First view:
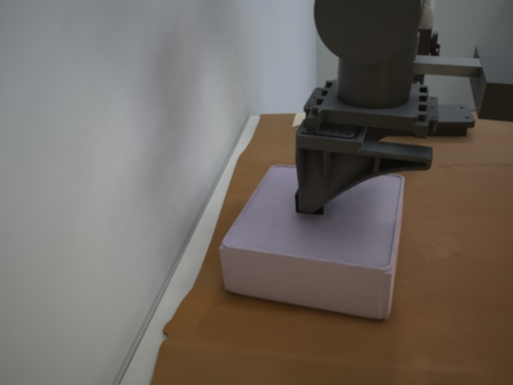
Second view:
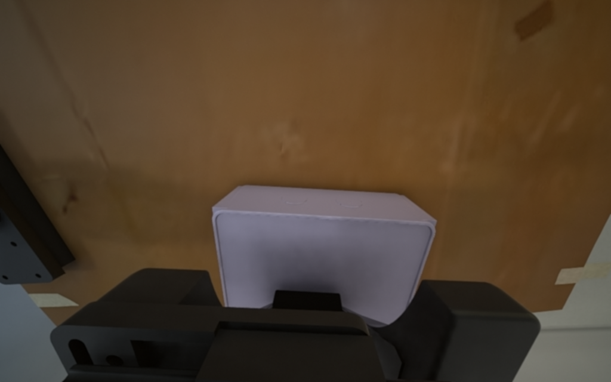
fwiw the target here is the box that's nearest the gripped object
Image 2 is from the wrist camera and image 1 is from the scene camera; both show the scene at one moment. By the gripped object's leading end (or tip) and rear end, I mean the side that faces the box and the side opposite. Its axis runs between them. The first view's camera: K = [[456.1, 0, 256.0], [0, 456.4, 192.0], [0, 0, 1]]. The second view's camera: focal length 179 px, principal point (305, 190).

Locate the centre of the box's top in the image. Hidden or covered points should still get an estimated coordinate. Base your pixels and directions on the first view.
(320, 208)
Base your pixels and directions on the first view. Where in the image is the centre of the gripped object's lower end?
(315, 200)
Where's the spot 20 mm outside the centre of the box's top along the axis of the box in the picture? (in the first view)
(320, 189)
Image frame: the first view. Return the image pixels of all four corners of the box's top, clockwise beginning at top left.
(273, 165), (402, 176), (389, 270), (222, 245)
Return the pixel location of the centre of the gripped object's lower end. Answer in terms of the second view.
(307, 302)
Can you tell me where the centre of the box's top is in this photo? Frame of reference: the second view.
(316, 293)
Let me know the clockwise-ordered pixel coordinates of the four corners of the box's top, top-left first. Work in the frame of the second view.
(214, 211), (434, 224), (391, 353), (232, 341)
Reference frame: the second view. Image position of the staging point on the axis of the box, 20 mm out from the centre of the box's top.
(316, 318)
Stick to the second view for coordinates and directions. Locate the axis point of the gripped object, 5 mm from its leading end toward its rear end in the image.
(306, 308)
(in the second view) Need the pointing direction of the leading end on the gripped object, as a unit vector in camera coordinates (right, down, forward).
[0.04, -0.35, 0.94]
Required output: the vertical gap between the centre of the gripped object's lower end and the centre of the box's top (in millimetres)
3.5
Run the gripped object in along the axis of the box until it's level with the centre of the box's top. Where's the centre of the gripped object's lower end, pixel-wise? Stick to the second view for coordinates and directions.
(307, 298)
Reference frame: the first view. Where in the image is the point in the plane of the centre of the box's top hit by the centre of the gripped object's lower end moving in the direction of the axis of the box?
(315, 203)
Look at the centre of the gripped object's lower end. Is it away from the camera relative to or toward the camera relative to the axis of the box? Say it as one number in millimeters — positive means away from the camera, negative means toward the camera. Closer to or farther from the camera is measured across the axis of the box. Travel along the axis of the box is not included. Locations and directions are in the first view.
+8.1
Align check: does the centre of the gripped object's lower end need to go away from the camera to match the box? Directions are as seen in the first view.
No
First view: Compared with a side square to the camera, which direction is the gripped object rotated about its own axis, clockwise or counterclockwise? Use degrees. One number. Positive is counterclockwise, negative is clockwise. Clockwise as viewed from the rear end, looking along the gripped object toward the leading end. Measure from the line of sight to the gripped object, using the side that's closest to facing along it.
-13
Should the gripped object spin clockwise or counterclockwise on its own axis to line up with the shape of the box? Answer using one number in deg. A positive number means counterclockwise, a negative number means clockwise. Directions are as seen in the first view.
-1
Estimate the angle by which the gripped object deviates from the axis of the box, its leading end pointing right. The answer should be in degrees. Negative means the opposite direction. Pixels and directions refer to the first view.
+1
